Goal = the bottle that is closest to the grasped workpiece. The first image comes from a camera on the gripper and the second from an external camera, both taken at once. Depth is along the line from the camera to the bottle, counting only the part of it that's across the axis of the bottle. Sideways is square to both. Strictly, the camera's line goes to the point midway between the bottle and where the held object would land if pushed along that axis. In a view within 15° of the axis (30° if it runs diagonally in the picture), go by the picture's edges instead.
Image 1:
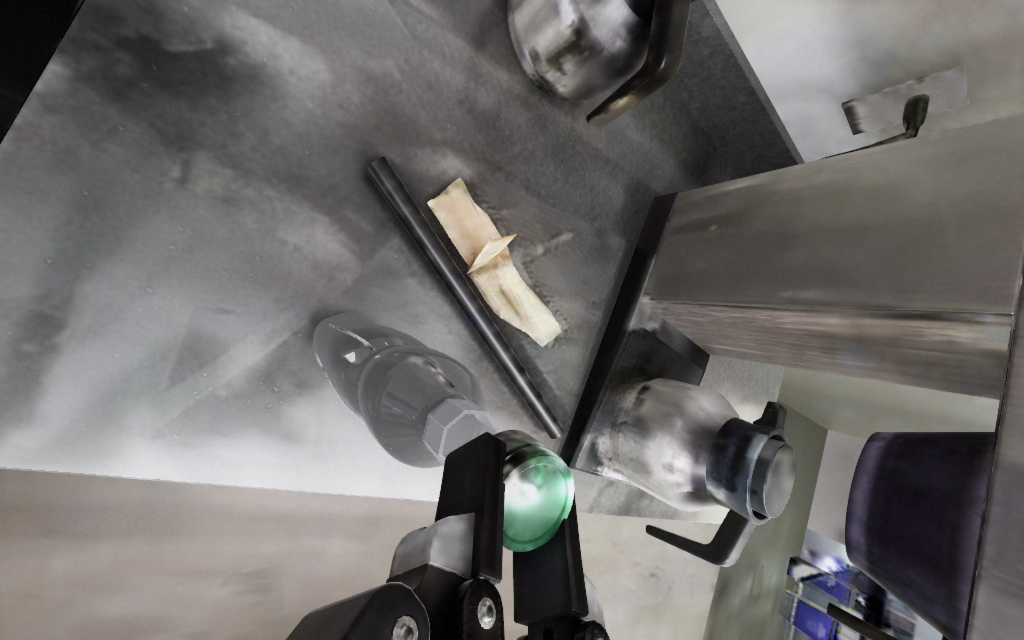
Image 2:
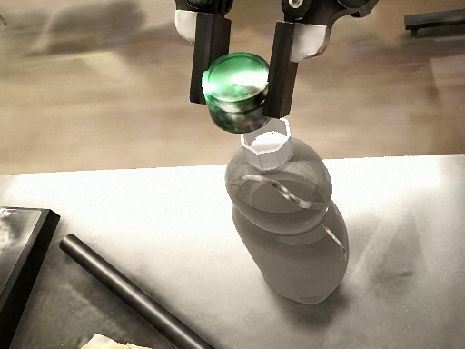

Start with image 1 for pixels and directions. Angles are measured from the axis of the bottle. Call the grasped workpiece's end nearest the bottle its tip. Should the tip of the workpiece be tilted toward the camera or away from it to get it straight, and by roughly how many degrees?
Toward the camera, 4°

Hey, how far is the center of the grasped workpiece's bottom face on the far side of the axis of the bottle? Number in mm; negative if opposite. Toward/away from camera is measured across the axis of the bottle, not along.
9.4
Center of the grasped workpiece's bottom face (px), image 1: (504, 472)
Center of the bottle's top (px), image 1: (470, 442)
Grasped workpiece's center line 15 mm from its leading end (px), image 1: (526, 495)
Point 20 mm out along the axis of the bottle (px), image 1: (498, 464)
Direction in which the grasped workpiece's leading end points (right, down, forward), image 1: [-0.47, -0.09, 0.88]
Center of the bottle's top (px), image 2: (264, 132)
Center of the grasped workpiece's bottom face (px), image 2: (242, 107)
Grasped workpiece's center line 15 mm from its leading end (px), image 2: (238, 84)
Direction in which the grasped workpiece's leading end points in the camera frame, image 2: [0.14, 0.54, 0.83]
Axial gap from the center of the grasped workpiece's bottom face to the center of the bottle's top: 14.2 mm
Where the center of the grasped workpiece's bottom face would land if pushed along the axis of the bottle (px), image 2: (248, 126)
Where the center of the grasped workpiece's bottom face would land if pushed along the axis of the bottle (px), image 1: (484, 456)

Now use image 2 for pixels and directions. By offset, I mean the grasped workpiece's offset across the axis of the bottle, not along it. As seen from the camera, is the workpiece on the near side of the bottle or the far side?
far
